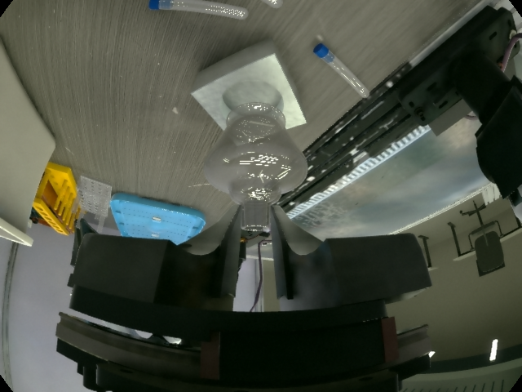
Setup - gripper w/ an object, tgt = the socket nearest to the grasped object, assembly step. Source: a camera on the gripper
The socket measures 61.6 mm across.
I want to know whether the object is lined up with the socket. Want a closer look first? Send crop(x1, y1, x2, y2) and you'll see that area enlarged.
crop(90, 0, 340, 250)
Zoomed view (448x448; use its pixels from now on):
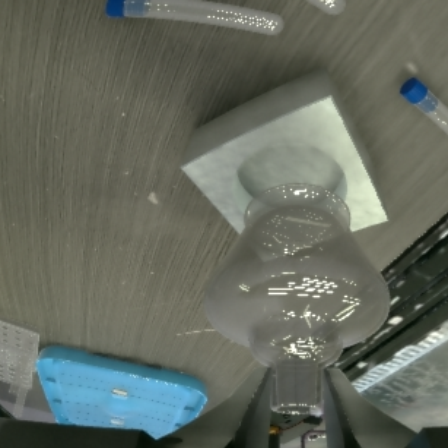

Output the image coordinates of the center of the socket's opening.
(289, 191)

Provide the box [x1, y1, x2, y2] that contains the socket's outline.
[232, 142, 346, 232]

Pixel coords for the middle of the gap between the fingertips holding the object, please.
(296, 364)

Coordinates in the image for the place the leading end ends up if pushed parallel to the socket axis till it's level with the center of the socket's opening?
(297, 181)

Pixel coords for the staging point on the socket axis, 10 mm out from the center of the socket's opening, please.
(289, 202)

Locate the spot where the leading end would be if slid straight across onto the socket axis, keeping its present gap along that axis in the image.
(289, 227)

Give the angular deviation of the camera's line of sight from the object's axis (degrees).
51°

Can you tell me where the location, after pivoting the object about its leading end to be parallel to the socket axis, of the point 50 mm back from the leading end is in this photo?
(297, 301)

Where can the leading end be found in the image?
(297, 217)

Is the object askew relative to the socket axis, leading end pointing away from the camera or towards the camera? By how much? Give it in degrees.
towards, 10°

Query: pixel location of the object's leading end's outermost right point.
(350, 218)

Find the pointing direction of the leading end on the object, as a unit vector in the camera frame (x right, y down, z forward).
[0.00, -0.95, 0.32]

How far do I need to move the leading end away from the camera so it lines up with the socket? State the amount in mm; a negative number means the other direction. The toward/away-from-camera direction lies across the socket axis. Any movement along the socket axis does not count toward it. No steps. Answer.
6.8
